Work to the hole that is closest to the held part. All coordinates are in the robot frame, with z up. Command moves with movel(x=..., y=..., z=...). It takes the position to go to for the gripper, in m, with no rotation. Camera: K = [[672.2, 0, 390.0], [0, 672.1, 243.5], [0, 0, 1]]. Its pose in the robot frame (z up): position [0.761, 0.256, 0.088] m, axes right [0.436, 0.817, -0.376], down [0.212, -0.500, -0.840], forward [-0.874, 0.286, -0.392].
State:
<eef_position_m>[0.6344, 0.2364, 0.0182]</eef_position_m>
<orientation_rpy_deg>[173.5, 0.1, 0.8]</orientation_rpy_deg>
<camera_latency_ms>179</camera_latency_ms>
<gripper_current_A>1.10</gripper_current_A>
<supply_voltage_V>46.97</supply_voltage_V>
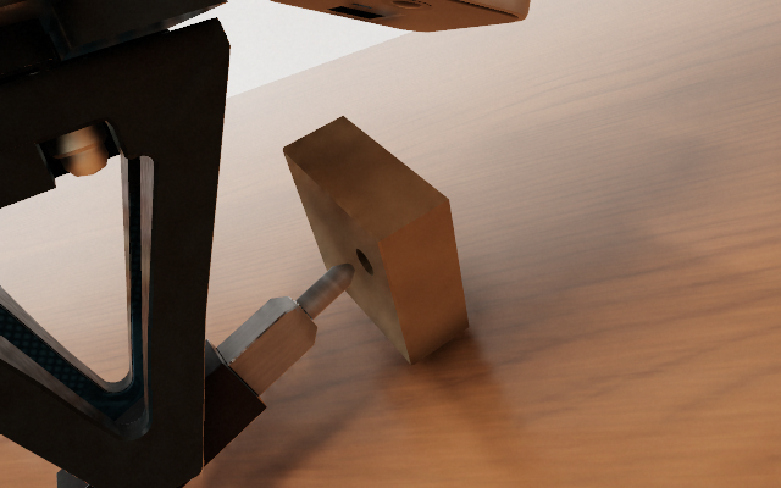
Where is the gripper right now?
[0.6344, 0.2364, 0.0182]
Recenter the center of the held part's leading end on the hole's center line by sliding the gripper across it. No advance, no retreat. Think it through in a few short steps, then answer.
Now at [0.6344, 0.2364, 0.0182]
Move by [-0.0010, 0.0000, -0.0012]
x: 0.6344 - 0.0010 = 0.6334
y: 0.2364 + 0.0000 = 0.2364
z: 0.0182 - 0.0012 = 0.0170
=> movel(x=0.6334, y=0.2364, z=0.0170)
